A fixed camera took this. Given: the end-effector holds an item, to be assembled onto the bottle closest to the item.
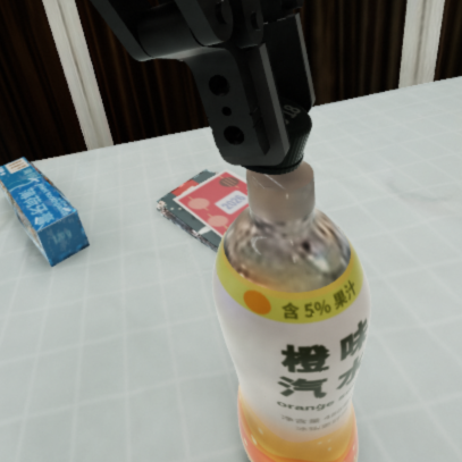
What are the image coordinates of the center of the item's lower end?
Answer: (260, 148)
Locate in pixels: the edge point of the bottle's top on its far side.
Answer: (277, 155)
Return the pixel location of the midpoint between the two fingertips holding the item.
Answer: (269, 117)
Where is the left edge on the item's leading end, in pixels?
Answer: (221, 141)
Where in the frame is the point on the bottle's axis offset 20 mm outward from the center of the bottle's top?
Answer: (276, 126)
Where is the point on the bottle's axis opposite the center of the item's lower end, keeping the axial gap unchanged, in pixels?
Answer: (277, 150)
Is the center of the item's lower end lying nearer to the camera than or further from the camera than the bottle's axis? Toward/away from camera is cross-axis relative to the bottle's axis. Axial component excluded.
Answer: Further
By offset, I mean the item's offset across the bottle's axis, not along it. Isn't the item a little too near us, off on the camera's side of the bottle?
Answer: No
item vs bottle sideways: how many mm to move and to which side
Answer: 6.0 mm, right
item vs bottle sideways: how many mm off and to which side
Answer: 6.0 mm, left
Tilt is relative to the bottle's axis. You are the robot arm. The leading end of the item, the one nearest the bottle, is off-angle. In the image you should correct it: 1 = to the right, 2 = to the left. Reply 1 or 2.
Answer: 1
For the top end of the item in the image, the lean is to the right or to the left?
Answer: right
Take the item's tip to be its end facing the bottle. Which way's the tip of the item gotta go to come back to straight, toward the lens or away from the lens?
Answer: Toward
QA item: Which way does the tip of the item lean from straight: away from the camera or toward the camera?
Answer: The tip leans 6° away from the camera.
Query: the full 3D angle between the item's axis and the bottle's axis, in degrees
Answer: 18 degrees
